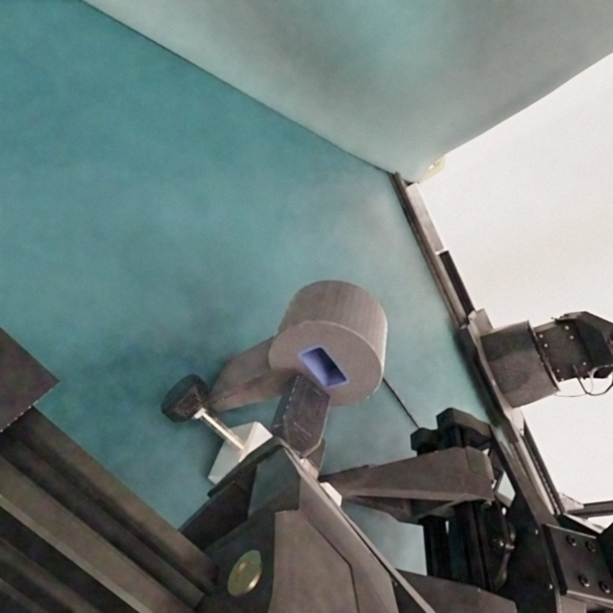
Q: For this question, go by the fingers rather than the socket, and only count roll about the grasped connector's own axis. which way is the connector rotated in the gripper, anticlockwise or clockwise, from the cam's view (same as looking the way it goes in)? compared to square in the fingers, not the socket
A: anticlockwise
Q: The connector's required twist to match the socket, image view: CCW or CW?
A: CW
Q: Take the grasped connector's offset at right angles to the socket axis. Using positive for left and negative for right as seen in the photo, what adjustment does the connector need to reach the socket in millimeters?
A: -3 mm
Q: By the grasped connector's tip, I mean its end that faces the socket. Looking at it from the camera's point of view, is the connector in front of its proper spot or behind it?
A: behind
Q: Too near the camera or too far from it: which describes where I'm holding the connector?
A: Too far from it.
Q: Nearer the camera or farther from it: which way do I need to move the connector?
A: Nearer the camera.
